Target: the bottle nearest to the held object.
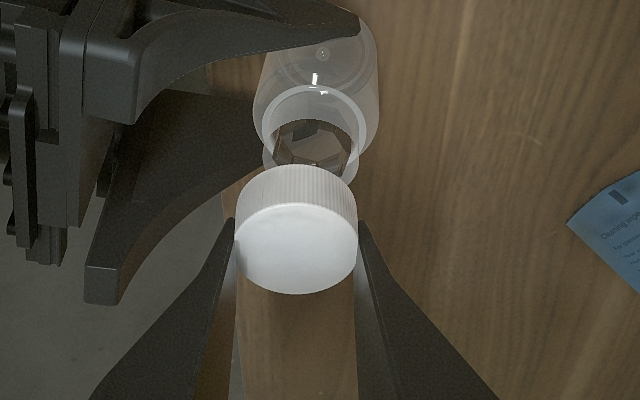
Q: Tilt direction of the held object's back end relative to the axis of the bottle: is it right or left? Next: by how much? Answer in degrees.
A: right, 4 degrees
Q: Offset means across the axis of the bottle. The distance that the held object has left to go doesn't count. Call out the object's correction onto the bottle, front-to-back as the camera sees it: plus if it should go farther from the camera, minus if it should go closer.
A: -5.5 mm
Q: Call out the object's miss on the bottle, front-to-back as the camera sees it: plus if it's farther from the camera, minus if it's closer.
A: +5.5 mm
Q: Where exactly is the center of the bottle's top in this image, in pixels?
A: (311, 155)
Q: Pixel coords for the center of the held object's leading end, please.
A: (296, 211)
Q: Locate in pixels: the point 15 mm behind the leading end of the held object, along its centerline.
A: (296, 245)
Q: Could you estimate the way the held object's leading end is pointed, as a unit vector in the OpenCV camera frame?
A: [-0.02, -0.64, 0.77]
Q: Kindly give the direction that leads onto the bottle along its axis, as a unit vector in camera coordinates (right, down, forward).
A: [0.05, -0.64, 0.77]
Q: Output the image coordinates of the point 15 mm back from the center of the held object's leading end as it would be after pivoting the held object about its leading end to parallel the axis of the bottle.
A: (292, 245)
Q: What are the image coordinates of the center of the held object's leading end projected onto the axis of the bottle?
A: (306, 199)
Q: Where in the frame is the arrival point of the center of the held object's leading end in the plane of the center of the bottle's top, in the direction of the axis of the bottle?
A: (301, 168)
